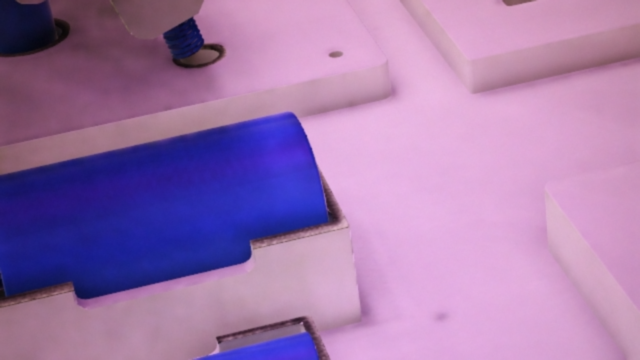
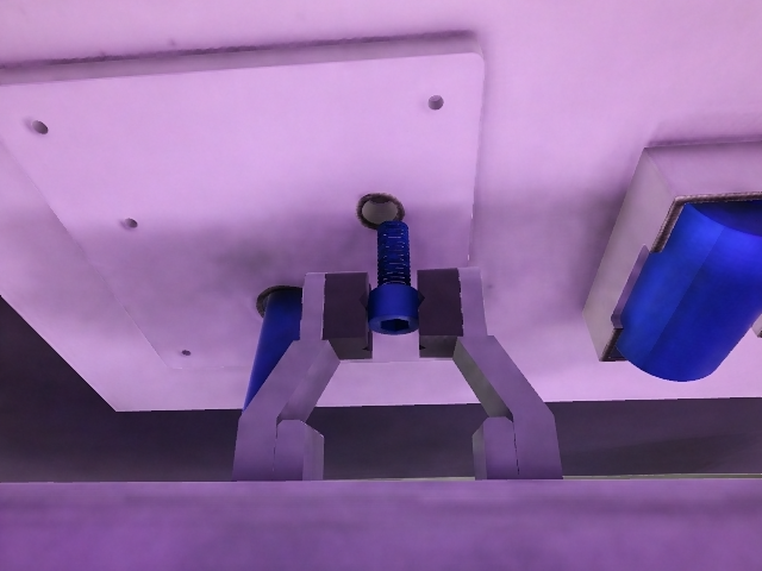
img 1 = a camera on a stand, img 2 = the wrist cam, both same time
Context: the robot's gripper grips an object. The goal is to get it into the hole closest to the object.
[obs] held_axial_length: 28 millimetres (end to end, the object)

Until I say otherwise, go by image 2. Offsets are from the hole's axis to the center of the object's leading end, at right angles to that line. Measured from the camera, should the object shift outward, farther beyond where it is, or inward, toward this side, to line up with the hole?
Inward
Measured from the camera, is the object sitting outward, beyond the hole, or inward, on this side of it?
Outward
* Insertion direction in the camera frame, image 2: [0.01, -0.74, 0.68]
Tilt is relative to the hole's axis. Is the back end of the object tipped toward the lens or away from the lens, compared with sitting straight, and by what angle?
Away from the lens, 13°
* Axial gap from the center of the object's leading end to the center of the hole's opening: 3.6 mm
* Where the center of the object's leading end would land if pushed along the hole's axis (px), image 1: (191, 63)
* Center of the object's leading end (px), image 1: (188, 49)
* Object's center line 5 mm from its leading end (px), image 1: (180, 31)
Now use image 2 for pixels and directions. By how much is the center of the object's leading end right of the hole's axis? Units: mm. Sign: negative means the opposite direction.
3.5
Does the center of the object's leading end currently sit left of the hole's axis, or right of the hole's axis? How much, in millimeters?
3.5 mm right
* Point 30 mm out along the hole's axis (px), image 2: (377, 298)
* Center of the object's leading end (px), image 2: (392, 228)
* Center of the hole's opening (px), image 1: (199, 55)
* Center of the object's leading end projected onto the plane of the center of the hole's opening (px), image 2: (392, 219)
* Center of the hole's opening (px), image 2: (379, 212)
